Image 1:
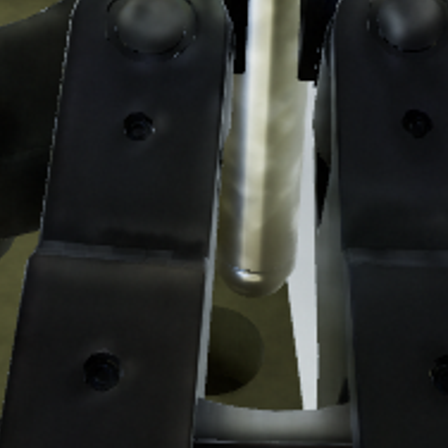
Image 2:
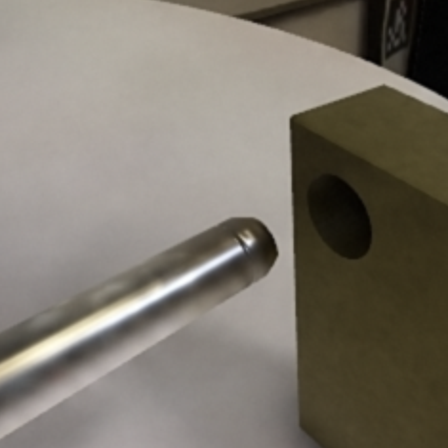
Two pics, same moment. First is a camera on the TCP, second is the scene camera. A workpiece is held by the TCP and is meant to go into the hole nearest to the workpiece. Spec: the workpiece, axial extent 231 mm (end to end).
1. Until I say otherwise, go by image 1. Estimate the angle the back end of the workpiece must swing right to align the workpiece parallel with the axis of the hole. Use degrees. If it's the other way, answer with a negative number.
-1.3
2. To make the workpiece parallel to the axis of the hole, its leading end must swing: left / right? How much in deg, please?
1.3° right
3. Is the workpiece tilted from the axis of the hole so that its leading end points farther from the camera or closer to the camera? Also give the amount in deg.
0.2° farther
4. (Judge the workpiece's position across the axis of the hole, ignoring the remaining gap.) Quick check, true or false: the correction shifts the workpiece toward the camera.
True
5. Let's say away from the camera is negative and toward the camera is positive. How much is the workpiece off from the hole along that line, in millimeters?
-2.9 mm
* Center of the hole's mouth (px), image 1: [206, 349]
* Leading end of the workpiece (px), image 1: [252, 280]
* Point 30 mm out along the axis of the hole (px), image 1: [207, 184]
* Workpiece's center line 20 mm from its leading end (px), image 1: [260, 167]
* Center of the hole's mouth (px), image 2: [338, 218]
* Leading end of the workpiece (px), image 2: [267, 237]
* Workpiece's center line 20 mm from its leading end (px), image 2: [152, 294]
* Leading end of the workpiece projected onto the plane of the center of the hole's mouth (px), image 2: [313, 213]
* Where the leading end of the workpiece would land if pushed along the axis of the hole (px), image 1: [251, 333]
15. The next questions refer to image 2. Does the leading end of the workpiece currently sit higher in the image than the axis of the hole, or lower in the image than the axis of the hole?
Higher
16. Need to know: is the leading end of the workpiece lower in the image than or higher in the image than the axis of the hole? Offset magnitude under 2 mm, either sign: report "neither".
Higher
